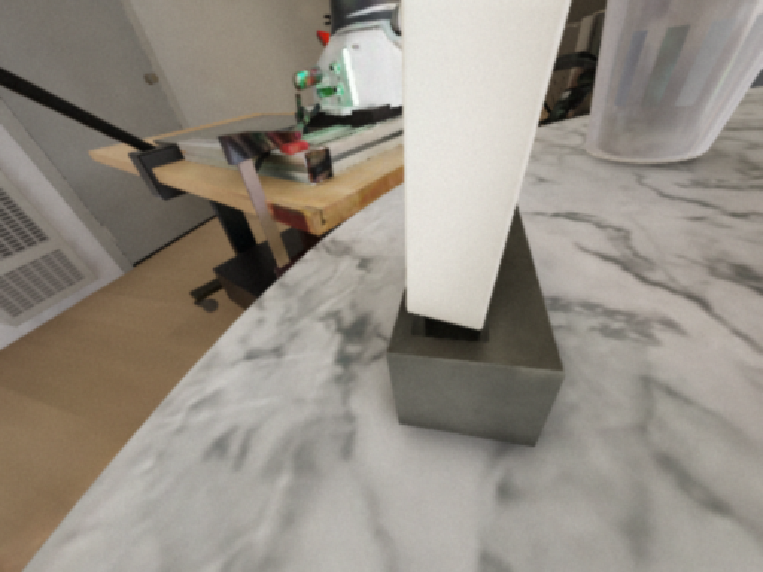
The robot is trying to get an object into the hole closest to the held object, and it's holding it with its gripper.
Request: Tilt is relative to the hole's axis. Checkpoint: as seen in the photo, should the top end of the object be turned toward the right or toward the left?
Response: left
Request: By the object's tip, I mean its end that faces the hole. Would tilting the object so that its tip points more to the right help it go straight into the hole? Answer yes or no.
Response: yes
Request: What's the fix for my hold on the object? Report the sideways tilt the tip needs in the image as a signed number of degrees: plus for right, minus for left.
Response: 4°
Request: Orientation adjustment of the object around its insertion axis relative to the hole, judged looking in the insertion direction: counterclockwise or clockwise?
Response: counterclockwise
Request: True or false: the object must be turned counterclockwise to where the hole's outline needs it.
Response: True
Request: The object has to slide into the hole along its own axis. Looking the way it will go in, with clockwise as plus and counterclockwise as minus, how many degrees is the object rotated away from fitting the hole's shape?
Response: +9°
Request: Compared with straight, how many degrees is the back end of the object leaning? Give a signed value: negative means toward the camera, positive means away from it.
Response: -6°
